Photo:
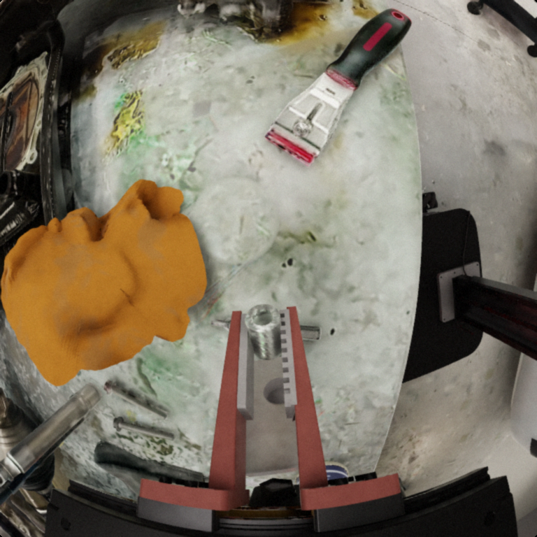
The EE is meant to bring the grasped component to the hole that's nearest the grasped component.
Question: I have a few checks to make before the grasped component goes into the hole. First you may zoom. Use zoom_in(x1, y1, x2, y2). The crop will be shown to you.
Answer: zoom_in(210, 290, 380, 460)
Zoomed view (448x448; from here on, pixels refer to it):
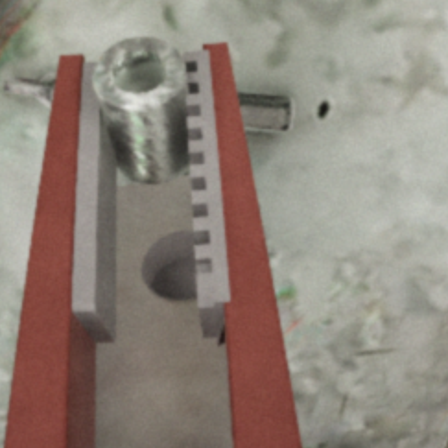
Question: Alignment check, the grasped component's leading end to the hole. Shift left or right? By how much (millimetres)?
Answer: 0 mm
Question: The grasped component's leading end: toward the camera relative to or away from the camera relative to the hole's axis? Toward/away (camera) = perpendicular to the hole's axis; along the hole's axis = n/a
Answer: away
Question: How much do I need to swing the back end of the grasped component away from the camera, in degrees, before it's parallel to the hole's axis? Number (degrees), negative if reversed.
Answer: 5
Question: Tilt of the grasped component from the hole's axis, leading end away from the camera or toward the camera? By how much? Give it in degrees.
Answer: away, 5 degrees
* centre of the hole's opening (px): (182,267)
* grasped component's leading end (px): (156,154)
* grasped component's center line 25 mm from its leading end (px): (138,72)
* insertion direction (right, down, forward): [0.12, 0.77, 0.63]
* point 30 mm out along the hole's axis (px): (168,204)
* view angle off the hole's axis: 24 degrees
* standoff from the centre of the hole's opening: 44 mm
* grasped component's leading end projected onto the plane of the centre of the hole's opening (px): (179,258)
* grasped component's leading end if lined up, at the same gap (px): (160,165)
